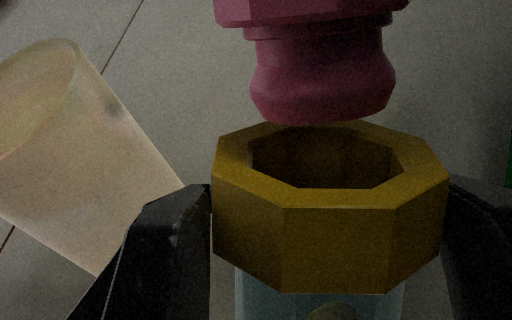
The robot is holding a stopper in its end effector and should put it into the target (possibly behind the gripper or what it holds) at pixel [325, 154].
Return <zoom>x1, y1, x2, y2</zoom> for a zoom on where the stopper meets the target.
<zoom>170, 0, 470, 300</zoom>
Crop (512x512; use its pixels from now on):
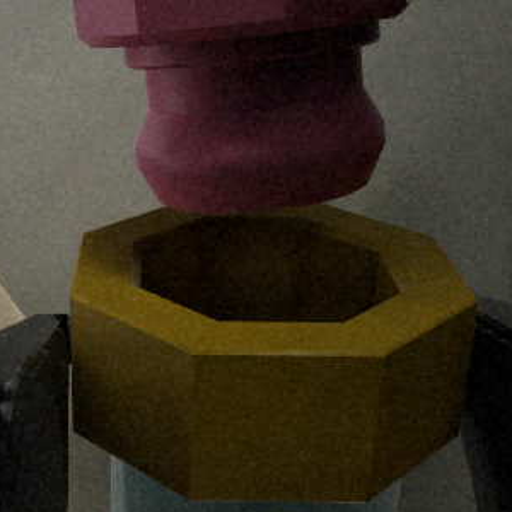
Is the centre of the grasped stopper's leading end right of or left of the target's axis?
Left
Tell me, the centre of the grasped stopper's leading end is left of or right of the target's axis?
Left
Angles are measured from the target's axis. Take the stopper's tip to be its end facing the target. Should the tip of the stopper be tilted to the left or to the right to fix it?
The tip should be tilted to the left.
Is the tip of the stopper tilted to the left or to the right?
The tip is tilted to the right.
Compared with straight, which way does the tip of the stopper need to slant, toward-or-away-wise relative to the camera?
Away from the camera
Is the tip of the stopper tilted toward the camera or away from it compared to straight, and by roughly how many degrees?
Toward the camera, 8°
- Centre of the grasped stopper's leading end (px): [262, 190]
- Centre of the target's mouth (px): [266, 263]
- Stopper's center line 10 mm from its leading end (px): [252, 77]
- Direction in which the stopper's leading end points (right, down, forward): [0.11, 0.96, 0.25]
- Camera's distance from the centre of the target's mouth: 9.5 cm
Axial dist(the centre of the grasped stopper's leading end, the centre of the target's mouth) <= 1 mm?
No
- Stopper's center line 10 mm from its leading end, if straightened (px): [268, 79]
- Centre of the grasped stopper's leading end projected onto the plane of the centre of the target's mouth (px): [258, 263]
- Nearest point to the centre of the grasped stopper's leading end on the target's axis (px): [270, 190]
